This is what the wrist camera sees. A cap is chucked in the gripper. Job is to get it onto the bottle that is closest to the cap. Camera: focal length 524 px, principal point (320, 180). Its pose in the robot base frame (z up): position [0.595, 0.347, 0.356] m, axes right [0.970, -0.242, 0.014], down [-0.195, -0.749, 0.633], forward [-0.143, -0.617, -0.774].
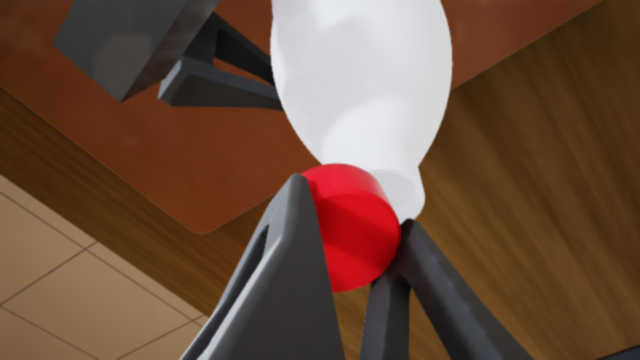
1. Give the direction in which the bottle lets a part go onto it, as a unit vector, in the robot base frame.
[0.00, 0.00, -1.00]
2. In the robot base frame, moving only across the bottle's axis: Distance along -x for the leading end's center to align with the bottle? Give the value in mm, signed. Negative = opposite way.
-14
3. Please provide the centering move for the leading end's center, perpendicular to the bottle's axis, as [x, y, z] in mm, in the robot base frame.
[13.6, -5.4, 0.0]
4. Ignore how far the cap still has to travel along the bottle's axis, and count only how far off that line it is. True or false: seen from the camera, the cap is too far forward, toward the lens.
True
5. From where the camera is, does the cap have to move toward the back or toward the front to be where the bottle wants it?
back
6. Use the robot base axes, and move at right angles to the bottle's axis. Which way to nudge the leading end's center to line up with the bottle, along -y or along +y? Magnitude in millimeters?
5 mm -y
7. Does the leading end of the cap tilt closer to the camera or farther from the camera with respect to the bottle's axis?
farther
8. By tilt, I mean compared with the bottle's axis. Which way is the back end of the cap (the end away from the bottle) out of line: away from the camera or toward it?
Toward it
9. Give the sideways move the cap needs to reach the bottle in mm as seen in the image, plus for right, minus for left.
+14 mm
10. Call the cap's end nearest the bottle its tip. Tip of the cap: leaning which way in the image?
Left
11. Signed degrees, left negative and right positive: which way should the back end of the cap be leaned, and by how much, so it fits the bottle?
-9°
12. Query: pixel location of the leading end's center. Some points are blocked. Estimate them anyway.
(332, 214)
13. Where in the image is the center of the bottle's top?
(381, 202)
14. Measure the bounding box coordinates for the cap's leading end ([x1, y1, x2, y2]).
[275, 162, 387, 261]
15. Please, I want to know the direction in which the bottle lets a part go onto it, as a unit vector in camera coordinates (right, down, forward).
[-0.01, -0.63, 0.77]
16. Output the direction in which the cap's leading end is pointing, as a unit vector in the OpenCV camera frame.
[-0.14, -0.44, 0.89]
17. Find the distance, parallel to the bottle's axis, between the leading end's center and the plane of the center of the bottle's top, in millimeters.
7 mm
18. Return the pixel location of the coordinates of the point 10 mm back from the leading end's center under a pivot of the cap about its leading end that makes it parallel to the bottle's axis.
(333, 240)
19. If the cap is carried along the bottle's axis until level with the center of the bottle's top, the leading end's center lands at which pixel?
(331, 197)
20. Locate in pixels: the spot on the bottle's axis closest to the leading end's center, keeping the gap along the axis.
(384, 219)
